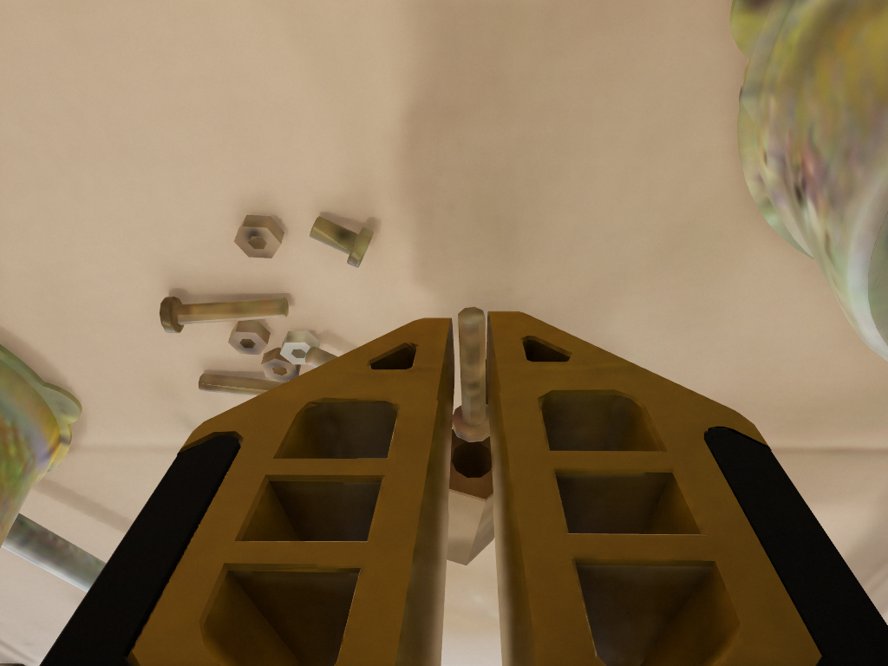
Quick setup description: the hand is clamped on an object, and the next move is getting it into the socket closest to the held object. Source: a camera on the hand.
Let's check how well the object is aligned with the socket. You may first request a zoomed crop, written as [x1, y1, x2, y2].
[360, 250, 650, 540]
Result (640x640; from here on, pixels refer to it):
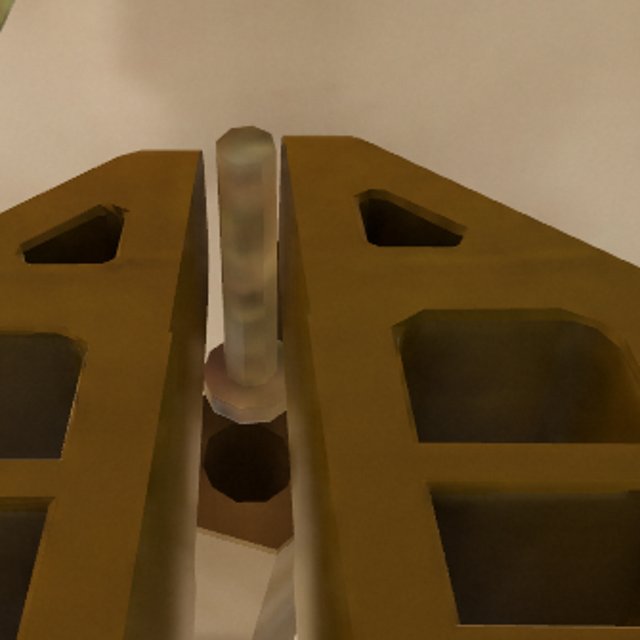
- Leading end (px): (251,387)
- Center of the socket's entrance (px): (248,462)
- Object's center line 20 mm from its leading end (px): (247,181)
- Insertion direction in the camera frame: [-0.10, 0.66, 0.75]
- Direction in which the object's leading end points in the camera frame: [0.04, 0.74, 0.67]
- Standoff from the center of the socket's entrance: 17.4 mm
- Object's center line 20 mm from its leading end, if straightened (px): (293,207)
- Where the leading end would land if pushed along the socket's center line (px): (223,508)
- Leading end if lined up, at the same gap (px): (277,339)
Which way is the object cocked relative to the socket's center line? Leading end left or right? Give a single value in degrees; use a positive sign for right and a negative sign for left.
9
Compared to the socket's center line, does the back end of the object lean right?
No
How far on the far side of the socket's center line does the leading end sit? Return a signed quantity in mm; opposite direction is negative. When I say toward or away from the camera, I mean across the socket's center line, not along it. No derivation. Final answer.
-4.8
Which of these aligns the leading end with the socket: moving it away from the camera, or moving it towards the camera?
Away
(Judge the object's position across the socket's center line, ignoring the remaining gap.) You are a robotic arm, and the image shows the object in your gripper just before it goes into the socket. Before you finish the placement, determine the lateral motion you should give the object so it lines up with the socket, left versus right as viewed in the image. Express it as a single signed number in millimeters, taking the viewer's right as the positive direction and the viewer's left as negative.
+1.1 mm
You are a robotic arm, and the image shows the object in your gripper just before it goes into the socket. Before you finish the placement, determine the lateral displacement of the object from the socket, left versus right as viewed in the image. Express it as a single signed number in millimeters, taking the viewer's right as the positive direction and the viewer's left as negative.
-1.1 mm
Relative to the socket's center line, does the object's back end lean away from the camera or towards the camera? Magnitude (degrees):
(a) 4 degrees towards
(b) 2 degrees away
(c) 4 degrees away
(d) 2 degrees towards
c
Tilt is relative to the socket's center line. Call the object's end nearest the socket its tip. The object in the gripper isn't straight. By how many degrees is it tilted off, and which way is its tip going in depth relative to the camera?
4°, tip toward the camera
